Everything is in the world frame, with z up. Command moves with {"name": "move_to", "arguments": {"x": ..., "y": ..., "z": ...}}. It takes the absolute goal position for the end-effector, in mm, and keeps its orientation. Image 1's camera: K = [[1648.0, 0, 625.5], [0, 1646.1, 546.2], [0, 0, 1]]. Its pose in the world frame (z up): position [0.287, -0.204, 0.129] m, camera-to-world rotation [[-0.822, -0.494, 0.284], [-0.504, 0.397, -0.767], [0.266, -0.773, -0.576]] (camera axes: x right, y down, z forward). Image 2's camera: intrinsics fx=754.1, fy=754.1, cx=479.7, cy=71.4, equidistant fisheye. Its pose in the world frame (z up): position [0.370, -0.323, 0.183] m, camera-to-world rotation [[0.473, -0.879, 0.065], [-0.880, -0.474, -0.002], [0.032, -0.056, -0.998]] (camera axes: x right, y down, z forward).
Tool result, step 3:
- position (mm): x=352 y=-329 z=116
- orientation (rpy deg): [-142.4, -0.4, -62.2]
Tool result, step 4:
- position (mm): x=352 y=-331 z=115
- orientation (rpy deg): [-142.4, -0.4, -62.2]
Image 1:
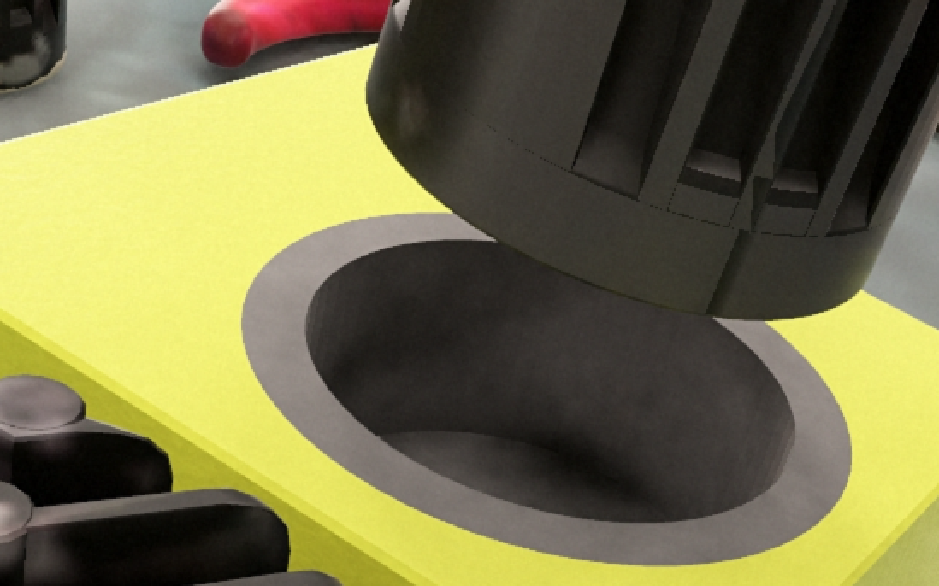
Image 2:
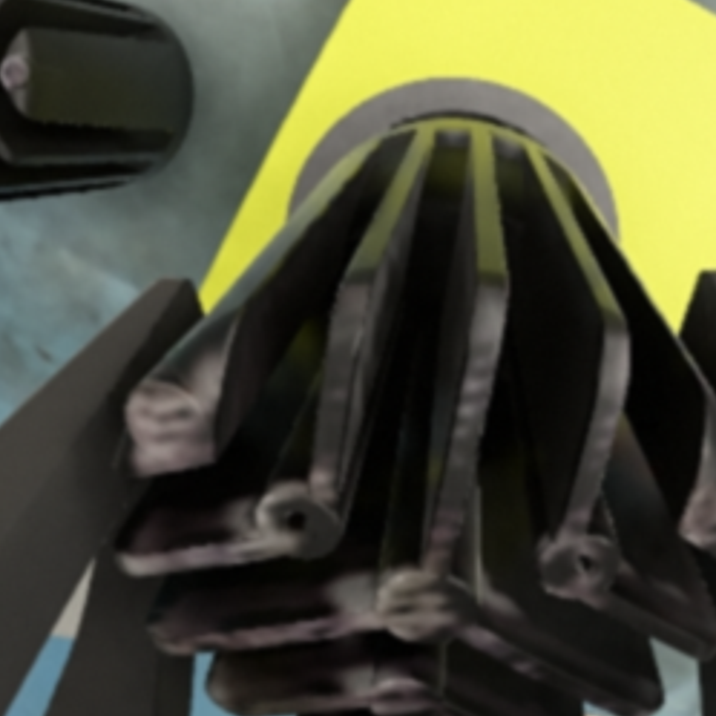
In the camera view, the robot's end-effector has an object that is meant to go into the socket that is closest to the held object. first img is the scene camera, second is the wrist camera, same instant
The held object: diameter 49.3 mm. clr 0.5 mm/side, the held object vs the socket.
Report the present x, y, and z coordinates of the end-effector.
x=352 y=-331 z=115
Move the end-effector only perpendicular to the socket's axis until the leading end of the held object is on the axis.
{"name": "move_to", "arguments": {"x": 353, "y": -331, "z": 115}}
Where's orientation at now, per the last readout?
[-142.4, -0.4, -62.2]
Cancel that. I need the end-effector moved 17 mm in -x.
{"name": "move_to", "arguments": {"x": 335, "y": -331, "z": 115}}
